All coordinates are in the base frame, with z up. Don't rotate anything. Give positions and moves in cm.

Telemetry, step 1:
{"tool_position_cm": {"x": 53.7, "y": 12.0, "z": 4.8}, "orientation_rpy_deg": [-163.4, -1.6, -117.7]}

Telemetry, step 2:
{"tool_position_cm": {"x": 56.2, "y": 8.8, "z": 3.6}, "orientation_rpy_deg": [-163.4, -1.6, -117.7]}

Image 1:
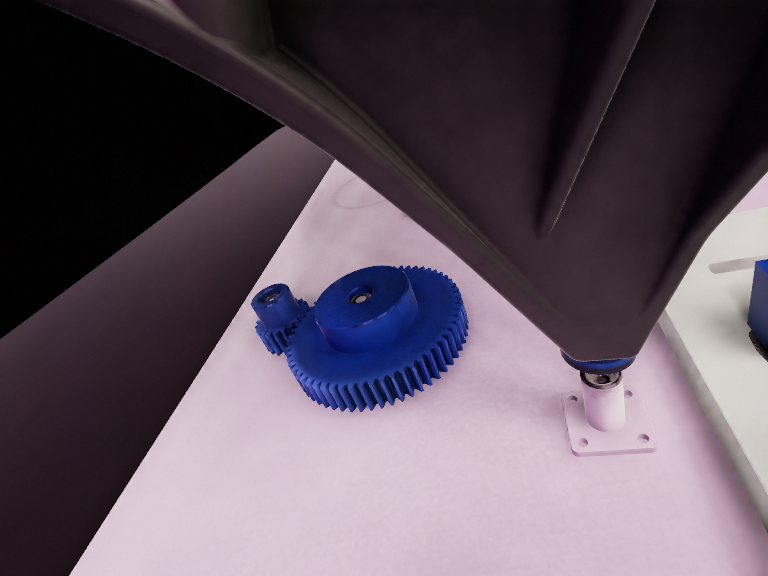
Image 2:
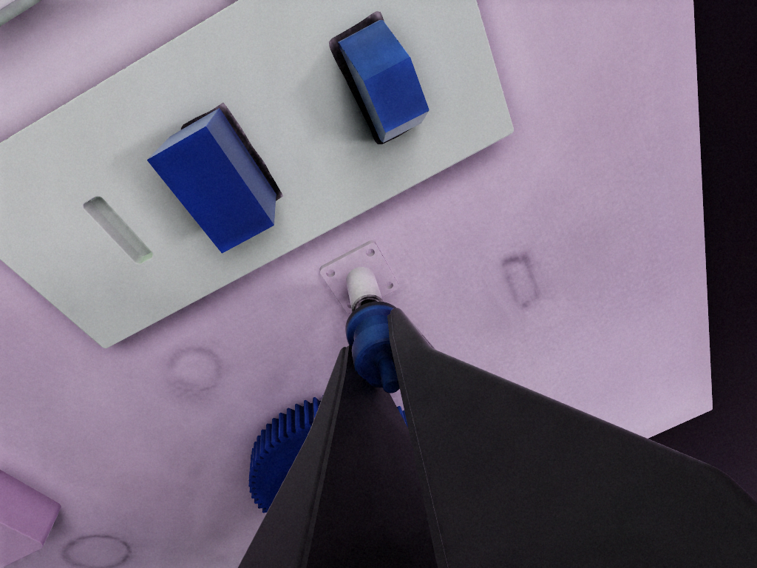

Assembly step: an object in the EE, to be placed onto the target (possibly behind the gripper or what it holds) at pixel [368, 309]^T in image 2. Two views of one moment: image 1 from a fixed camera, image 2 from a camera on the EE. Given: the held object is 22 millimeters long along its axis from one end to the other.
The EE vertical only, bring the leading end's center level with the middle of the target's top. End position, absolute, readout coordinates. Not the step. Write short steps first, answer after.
Now at {"x": 56.2, "y": 8.8, "z": 3.6}
Move by {"x": 0.0, "y": 0.0, "z": -0.7}
x: 56.2 + 0.0 = 56.2
y: 8.8 + 0.0 = 8.8
z: 3.6 - 0.7 = 2.9
=> {"x": 56.2, "y": 8.8, "z": 2.9}
